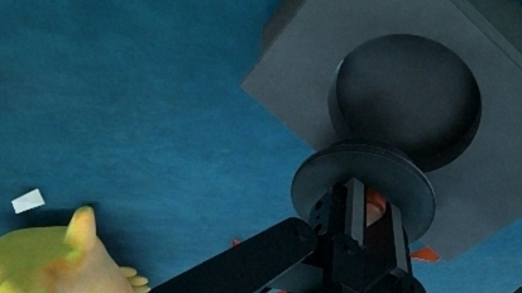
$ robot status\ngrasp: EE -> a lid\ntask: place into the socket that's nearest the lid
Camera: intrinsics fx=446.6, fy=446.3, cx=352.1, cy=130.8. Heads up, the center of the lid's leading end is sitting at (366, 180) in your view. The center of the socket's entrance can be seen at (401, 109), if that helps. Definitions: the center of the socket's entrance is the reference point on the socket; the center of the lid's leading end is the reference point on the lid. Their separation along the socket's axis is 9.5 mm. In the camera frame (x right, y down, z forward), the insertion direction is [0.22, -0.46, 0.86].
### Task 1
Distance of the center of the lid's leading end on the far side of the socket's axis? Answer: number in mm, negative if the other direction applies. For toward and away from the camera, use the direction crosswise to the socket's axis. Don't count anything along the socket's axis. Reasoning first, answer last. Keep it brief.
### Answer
Leading end at (366, 180), socket at (401, 109)
Gap along the axis ≈ 9.5 mm
Pushed straight in, it lands at (370, 169)
Its miss has a component of 66.6 px away from the camera
Scale that way ≈ 1.92 px/mm
Offset = 66.6 / 1.92 = 34.7 mm
So: +34.7
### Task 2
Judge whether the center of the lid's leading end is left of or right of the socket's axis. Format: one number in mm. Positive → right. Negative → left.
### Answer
-5.1
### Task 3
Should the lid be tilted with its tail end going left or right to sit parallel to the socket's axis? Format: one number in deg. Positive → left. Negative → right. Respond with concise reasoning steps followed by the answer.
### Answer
Leading end at (366, 180)
10 mm back along its center line: (363, 196)
If it were straight, that would be at (361, 193)
The difference has a component of 2.1 px right
At about 2.31 px/mm, that's 2.1 / 2.31 = 0.9 mm
Its tail end leans asin(0.9 / 10) = 5° that way, so its leading end points left
So: +5
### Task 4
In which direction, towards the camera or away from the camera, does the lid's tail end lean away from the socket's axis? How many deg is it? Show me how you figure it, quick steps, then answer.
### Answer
If it were straight, the lid would be seen about 36° from end-on
It's seen about 44° from end-on
Its tail end leans 44 - 36 = 8° away from the camera, so its leading end points towards the camera
So: away, 8°
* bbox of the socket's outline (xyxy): [327, 33, 481, 174]
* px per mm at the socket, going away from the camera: 2.1
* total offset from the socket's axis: 35.0 mm
